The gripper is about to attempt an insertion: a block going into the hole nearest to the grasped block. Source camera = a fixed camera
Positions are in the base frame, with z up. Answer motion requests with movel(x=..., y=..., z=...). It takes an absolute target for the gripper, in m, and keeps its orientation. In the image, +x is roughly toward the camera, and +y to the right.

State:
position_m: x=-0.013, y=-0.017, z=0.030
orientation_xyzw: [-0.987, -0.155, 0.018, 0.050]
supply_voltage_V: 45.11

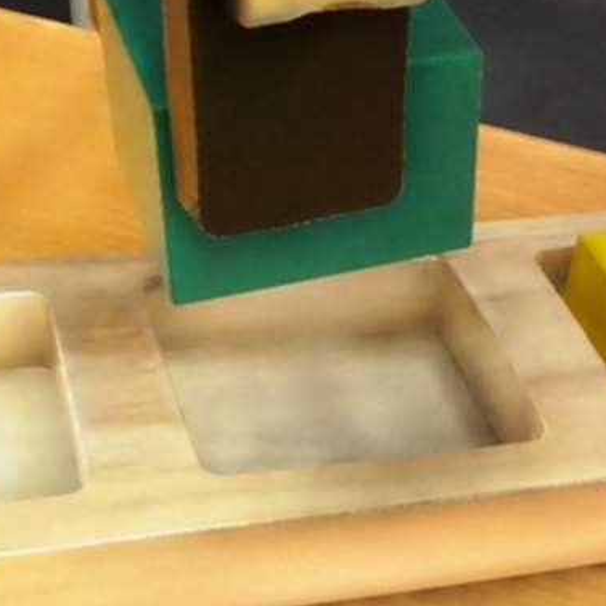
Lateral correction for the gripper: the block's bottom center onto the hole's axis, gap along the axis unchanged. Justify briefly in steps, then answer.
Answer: Now at x=-0.013, y=-0.017, z=0.030
Move by x=0.010, y=0.007, z=0.000
x: -0.013 + 0.010 = -0.003
y: -0.017 + 0.007 = -0.010
z: 0.030 + 0.000 = 0.030
Answer: movel(x=-0.003, y=-0.010, z=0.030)
